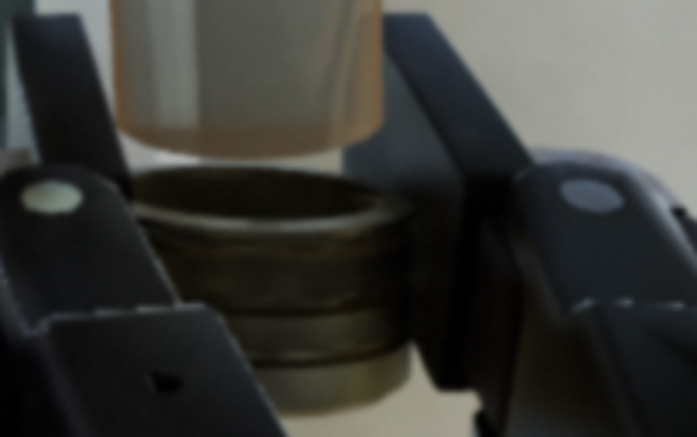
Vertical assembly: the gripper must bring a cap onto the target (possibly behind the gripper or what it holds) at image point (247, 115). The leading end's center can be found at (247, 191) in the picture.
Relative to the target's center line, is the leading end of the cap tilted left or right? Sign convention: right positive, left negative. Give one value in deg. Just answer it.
3
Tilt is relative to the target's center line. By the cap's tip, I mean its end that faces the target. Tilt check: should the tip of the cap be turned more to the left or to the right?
left
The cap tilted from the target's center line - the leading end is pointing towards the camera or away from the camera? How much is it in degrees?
9° away
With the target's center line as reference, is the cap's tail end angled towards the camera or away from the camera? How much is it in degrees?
9° towards
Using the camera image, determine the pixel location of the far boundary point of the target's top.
(246, 76)
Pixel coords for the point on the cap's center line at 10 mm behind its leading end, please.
(245, 295)
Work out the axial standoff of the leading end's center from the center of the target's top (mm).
7
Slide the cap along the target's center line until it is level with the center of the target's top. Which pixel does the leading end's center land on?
(245, 117)
